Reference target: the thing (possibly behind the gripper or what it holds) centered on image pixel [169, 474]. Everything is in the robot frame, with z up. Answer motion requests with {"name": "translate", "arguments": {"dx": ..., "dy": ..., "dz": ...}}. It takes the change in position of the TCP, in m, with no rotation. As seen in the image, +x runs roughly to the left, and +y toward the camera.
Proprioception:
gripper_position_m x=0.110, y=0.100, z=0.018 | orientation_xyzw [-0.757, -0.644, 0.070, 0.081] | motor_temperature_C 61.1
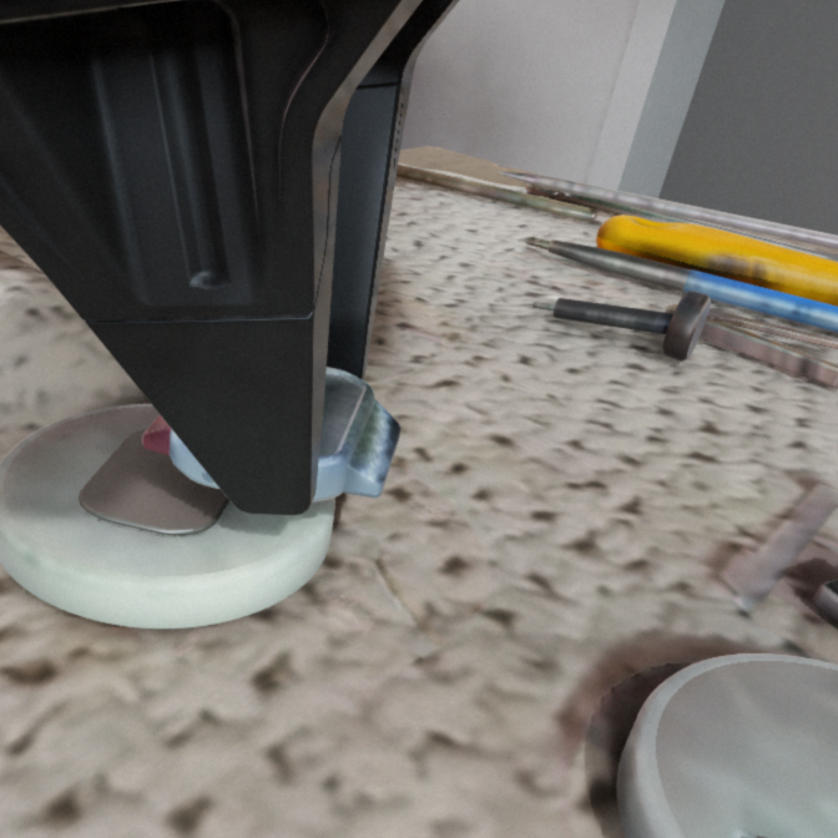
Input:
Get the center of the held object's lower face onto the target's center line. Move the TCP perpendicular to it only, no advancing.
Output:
{"name": "translate", "arguments": {"dx": 0.017, "dy": 0.002, "dz": 0.000}}
